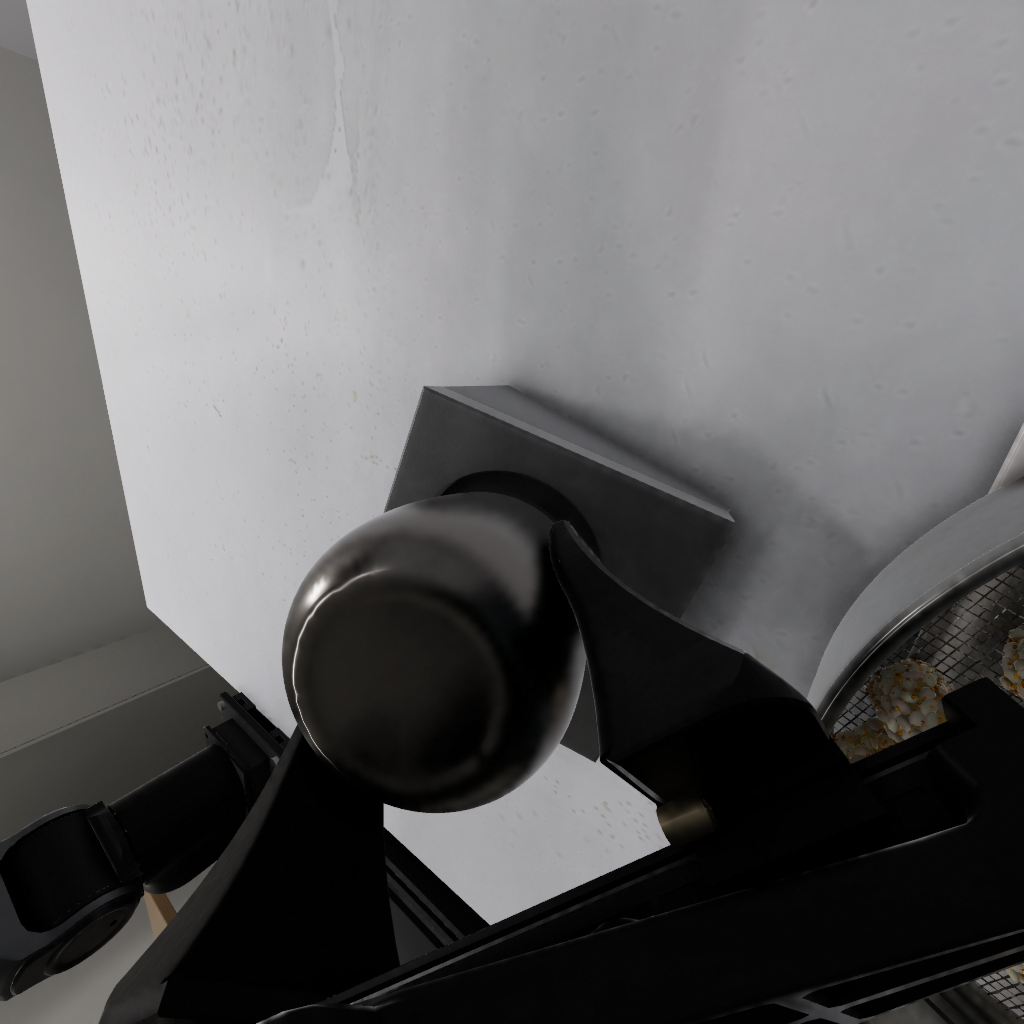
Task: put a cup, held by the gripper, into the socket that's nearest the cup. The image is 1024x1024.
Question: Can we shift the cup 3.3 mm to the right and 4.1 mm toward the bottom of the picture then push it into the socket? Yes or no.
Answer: No. That move goes the wrong way. Tilt the cup's back end 3.7° to the left and 4.9° toward the bottom of the picture, pivoting on its leading end. Shift the cup 3.3 mm to the right and 4.1 mm toward the top of the picture. Then slide it straight in.
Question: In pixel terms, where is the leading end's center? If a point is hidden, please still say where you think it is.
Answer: (487, 586)
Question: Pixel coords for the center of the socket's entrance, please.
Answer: (500, 570)
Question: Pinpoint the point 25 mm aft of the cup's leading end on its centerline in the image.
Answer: (467, 611)
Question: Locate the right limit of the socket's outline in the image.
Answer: (603, 580)
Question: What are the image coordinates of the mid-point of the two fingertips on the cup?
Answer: (455, 614)
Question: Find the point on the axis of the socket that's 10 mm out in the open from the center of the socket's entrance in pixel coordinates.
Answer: (492, 580)
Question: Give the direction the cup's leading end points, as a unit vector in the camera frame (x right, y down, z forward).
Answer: [0.19, -0.15, 0.97]
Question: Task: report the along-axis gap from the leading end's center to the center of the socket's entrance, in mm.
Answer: 6.1
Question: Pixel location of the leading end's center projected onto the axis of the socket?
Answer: (496, 576)
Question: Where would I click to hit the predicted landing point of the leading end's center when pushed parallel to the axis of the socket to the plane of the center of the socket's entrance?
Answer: (492, 580)
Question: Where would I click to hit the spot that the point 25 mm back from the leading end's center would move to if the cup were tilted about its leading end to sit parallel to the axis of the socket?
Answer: (462, 617)
